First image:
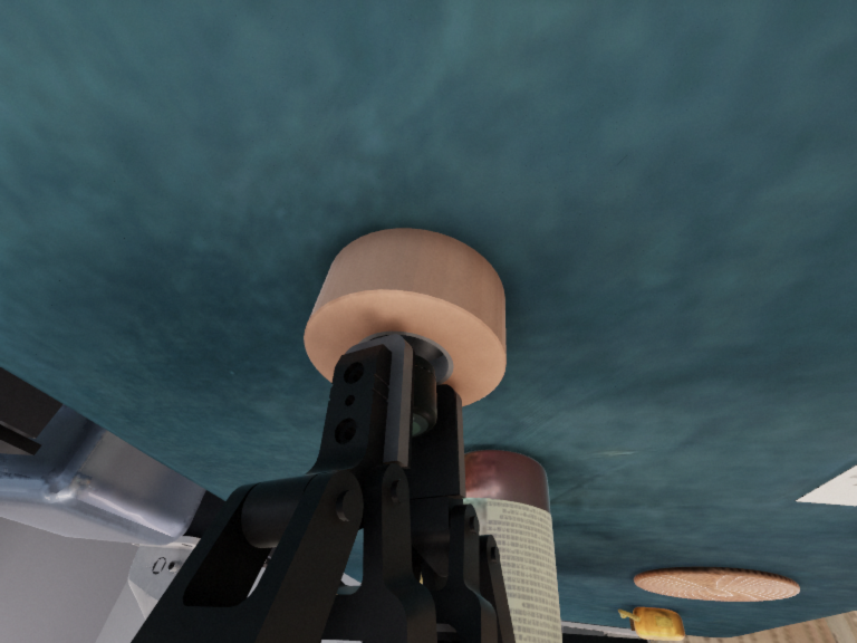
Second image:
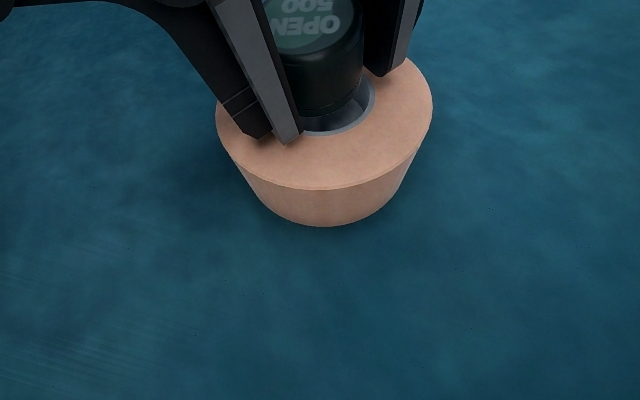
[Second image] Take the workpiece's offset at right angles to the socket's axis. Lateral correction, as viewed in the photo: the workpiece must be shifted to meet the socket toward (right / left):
Right

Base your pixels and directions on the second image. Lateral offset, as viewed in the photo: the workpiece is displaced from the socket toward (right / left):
Left

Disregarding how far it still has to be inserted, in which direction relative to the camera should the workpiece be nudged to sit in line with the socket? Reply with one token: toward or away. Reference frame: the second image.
toward

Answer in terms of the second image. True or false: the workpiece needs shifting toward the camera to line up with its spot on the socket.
True

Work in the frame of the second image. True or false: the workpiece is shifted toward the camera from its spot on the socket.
False

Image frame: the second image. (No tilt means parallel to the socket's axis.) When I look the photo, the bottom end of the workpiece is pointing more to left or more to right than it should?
right

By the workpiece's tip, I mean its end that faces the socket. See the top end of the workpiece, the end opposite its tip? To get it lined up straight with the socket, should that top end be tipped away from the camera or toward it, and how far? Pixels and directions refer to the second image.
Away from the camera, 7.7 degrees.
